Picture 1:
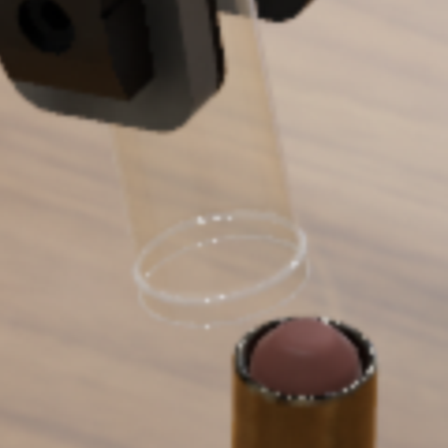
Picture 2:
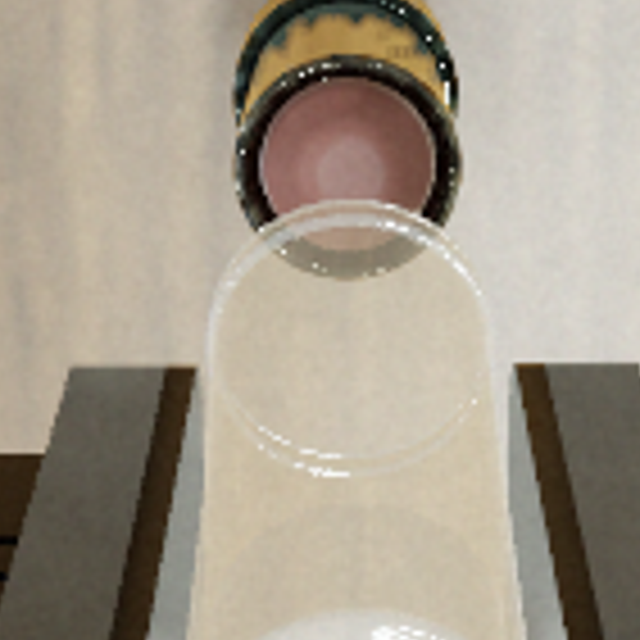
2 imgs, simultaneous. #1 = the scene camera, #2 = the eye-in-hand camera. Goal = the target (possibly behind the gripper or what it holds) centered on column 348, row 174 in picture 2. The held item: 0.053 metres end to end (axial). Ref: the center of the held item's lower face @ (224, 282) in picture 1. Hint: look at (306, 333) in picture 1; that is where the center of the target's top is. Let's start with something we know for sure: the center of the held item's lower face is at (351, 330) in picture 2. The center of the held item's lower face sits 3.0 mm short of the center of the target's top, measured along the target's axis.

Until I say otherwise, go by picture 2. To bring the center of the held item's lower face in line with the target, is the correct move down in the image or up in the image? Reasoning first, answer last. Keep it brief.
Leading end at (351, 330), target at (348, 174)
Gap along the axis ≈ 3.0 mm
Pushed straight on, it lands at (350, 320)
Its miss has a component of 146.2 px down in the image
Scale that way ≈ 15.25 px/mm
Offset = 146.2 / 15.25 = 9.6 mm
=> Up

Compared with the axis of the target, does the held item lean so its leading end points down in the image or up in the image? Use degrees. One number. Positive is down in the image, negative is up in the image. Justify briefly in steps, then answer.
Leading end at (351, 330)
30 mm back along its center line: (355, 552)
If it were straight, that would be at (353, 441)
The difference has a component of 114.4 px down in the image
At about 18.14 px/mm, that's 114.4 / 18.14 = 6.3 mm
Its back end leans asin(6.3 / 30) = 12° that way, so its leading end points up in the image
=> -12
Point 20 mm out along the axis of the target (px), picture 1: (309, 173)
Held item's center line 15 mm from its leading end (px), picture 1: (199, 156)
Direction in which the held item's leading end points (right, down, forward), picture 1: [0.16, 0.84, 0.51]
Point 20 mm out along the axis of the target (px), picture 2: (349, 225)
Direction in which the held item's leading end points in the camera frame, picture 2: [-0.06, -0.31, 0.95]
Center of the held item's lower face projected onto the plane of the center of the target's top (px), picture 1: (224, 306)
